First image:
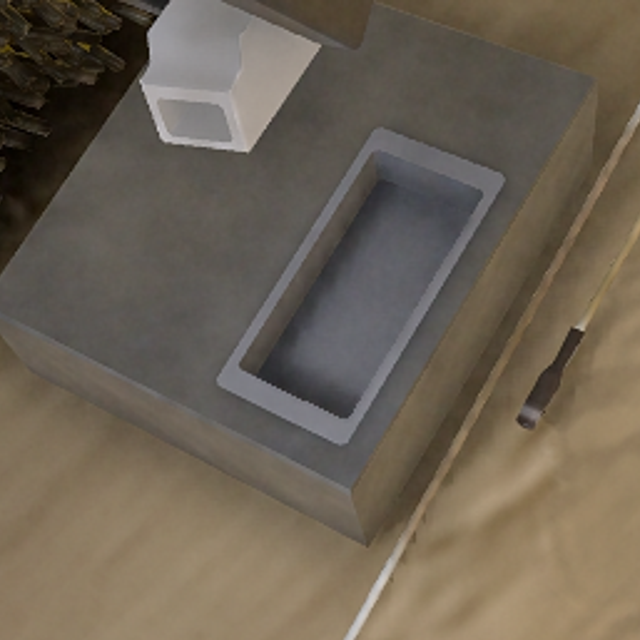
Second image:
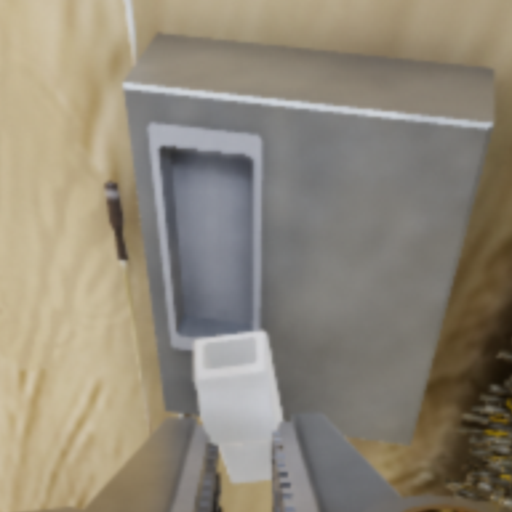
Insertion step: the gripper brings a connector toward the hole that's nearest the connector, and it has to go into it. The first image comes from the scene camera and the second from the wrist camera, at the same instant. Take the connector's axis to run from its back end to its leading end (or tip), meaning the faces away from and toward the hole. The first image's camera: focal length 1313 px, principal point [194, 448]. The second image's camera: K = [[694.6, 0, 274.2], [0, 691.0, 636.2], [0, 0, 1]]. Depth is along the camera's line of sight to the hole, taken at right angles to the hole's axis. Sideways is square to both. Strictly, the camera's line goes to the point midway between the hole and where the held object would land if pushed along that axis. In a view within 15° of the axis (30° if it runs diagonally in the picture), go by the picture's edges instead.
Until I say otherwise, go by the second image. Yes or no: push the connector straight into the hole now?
No. Swing the connector's back end 15.6° left and 8.6° to the near side, pivoting on its leading end. Twist it 8.3° clockwise, as seen from its back end. Move the connector 12.2 mm left and 2.4 mm to the near side. Then push it straight in.

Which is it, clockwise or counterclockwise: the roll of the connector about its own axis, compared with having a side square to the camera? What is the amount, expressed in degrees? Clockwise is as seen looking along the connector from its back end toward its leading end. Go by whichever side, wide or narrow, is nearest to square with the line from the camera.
Counterclockwise, 8.3°
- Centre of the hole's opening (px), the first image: [361, 279]
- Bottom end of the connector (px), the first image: [267, 60]
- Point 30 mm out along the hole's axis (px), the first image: [326, 120]
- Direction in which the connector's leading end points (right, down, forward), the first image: [0.27, 0.62, 0.74]
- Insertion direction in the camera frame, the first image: [0.22, 0.36, 0.91]
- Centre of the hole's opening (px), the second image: [210, 256]
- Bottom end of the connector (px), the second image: [246, 397]
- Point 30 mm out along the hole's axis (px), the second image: [164, 371]
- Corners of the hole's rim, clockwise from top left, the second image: [157, 145], [253, 156], [252, 345], [176, 335]
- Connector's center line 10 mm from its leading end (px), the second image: [248, 453]
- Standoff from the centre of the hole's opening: 25.7 mm
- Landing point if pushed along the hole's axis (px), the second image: [274, 299]
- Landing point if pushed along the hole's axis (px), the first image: [305, 201]

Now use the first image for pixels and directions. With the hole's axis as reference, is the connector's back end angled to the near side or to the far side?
Far side

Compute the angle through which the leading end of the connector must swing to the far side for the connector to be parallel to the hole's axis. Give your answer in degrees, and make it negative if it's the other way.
17.8

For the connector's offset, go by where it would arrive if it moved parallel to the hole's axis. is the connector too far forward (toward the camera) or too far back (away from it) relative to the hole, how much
too far back, 11.8 mm

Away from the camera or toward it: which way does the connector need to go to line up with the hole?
toward
